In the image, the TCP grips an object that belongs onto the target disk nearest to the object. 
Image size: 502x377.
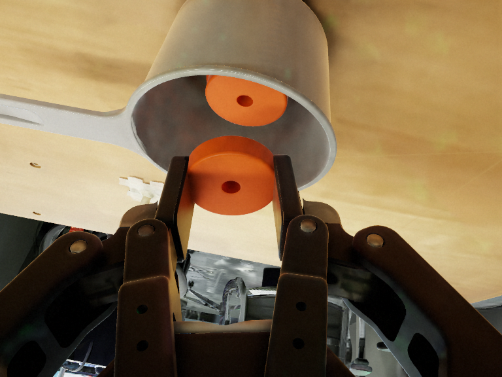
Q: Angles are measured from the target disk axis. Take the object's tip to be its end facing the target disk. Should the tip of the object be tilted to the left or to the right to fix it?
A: The tip should be tilted to the right.

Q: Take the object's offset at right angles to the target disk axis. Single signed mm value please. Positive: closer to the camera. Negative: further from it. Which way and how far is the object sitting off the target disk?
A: -3

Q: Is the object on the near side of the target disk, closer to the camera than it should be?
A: No

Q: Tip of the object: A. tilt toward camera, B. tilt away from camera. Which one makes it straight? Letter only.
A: A

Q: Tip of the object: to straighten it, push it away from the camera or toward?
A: Toward

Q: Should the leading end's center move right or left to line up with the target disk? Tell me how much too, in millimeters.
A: 0 mm
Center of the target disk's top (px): x=245, y=101
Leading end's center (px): x=232, y=169
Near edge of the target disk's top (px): x=251, y=70
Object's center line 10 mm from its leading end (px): x=231, y=187
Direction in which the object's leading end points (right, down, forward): [-0.02, -0.75, 0.66]
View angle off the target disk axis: 49 degrees
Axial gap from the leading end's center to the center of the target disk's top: 35 mm
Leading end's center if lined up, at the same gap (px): x=233, y=166
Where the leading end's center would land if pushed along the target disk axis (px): x=245, y=104
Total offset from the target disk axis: 3 mm
